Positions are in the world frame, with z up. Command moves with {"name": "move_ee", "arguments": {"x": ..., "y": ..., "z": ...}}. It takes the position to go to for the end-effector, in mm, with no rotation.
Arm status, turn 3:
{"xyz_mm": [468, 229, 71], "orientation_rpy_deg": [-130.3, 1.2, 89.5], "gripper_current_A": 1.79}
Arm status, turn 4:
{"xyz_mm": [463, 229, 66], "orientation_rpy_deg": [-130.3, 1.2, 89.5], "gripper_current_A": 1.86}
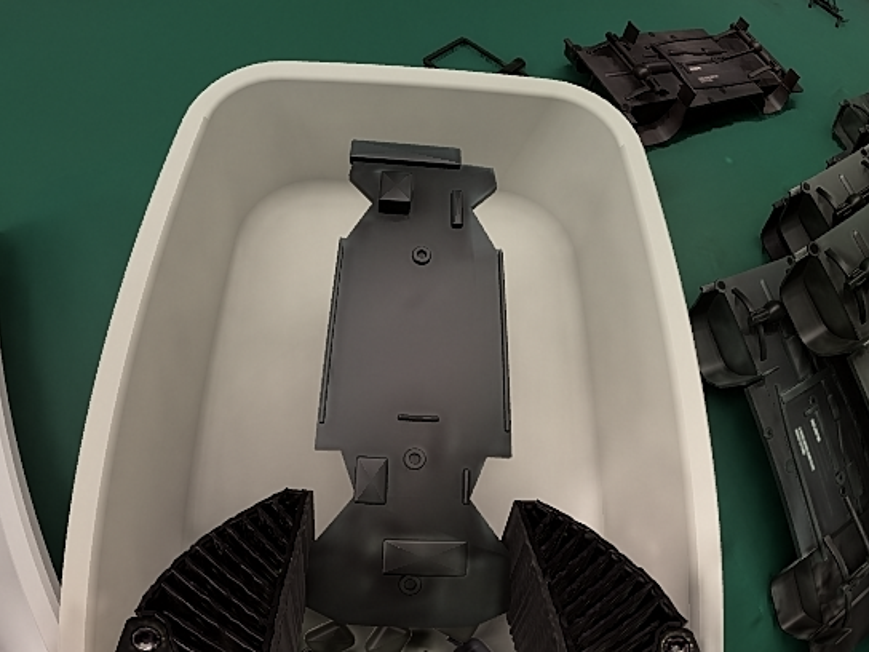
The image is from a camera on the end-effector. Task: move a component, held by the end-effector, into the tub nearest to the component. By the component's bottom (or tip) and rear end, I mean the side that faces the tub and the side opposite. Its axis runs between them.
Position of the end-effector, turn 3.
[468, 229, 71]
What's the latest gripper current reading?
1.86 A
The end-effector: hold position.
{"name": "move_ee", "arguments": {"x": 463, "y": 229, "z": 66}}
